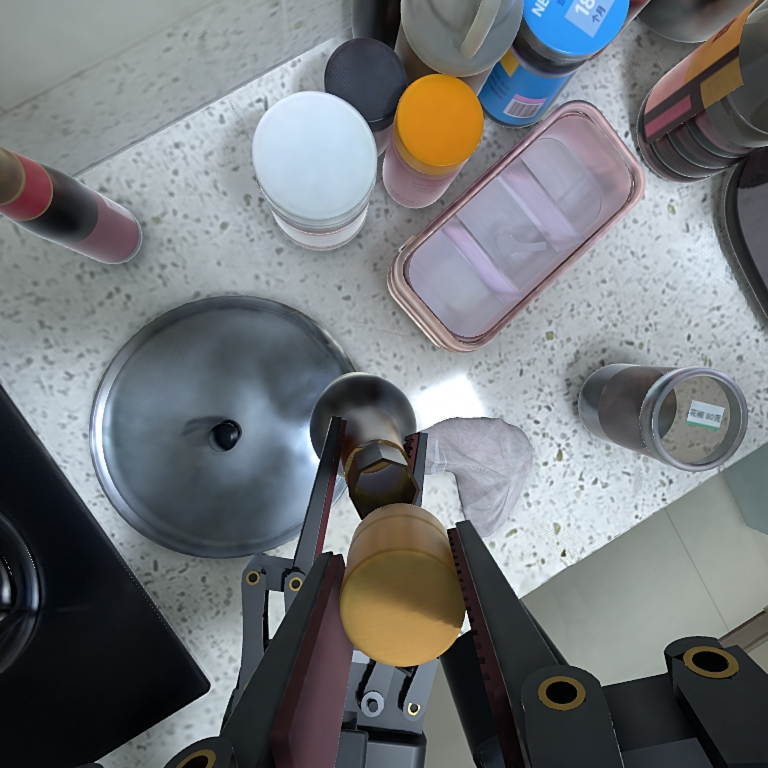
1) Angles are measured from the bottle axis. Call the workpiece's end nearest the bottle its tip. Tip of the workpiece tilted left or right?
Right

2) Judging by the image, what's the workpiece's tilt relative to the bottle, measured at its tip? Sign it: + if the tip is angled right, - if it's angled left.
8°

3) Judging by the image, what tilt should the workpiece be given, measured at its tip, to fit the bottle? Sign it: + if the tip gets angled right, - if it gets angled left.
-8°

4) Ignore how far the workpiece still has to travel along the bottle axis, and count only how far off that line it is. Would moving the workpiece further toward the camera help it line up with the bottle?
Yes

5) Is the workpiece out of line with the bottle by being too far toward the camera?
No

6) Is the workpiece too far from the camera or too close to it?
Too far from the camera, by 9 mm.
